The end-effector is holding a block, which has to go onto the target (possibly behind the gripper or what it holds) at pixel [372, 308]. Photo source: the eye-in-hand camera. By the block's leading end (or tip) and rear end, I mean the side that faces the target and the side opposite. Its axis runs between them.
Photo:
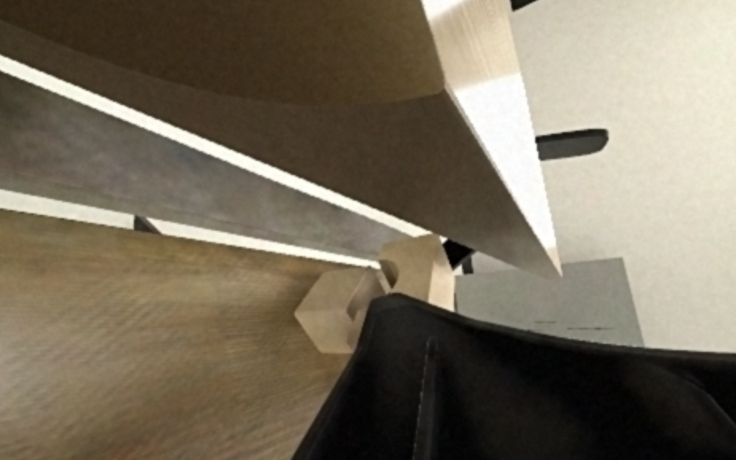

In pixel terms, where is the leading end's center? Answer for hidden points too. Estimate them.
(380, 307)
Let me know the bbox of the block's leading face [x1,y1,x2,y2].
[345, 243, 402, 391]
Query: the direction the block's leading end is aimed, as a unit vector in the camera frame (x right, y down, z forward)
[-0.89, 0.22, 0.39]
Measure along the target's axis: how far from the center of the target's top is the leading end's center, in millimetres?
4 mm
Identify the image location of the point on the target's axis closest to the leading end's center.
(380, 307)
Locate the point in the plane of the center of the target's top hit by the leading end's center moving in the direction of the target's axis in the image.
(372, 308)
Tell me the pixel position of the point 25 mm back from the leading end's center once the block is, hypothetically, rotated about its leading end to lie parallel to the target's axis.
(432, 304)
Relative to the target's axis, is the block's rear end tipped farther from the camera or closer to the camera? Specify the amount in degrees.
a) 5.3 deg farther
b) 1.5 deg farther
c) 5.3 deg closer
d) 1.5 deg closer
a
